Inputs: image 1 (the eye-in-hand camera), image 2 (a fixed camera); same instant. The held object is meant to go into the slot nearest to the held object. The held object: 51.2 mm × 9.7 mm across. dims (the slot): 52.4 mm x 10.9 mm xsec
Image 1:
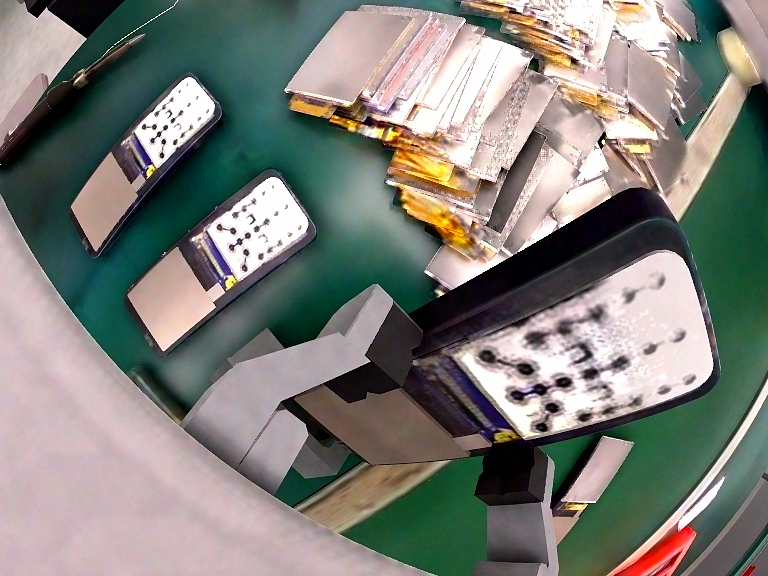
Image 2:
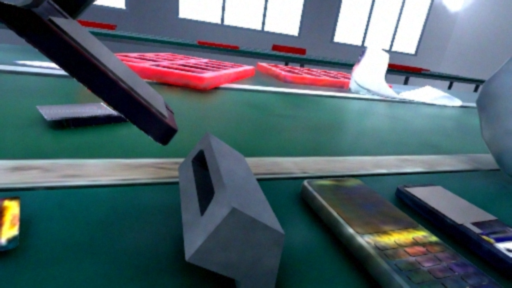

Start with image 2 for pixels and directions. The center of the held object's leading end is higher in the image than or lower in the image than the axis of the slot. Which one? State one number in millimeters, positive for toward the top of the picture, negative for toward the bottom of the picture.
13.6
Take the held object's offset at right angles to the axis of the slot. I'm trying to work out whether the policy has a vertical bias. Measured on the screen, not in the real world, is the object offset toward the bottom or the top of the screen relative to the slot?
Top
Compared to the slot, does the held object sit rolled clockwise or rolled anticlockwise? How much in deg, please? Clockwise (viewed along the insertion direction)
5° anticlockwise
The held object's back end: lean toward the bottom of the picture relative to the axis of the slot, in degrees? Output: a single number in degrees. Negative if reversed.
-8
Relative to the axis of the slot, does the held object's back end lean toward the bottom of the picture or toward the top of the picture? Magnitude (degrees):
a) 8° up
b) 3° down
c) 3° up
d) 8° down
a
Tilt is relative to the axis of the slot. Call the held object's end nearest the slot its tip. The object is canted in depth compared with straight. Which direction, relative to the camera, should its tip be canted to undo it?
Toward the camera
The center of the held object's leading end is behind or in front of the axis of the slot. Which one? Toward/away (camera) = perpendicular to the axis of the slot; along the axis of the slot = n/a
Behind
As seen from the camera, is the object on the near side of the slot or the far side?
far
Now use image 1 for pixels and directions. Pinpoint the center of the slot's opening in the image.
(297, 406)
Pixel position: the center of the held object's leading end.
(328, 424)
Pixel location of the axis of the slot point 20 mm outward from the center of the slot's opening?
(320, 396)
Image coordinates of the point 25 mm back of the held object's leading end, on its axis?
(364, 417)
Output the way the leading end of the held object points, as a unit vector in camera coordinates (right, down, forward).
[-0.63, 0.42, 0.66]
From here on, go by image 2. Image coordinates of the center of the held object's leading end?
(170, 125)
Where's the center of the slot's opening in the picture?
(201, 176)
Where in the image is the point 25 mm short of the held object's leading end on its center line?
(125, 88)
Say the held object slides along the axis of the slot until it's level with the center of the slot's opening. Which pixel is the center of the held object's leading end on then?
(213, 152)
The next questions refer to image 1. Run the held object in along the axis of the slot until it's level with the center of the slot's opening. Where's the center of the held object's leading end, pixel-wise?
(296, 434)
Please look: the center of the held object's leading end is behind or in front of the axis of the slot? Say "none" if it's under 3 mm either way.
In front
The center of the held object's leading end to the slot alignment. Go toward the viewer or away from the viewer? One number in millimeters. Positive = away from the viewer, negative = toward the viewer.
6.6
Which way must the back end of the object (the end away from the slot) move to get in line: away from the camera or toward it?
Away from the camera
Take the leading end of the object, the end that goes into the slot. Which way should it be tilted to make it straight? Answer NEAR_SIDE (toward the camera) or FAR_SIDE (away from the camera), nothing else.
NEAR_SIDE
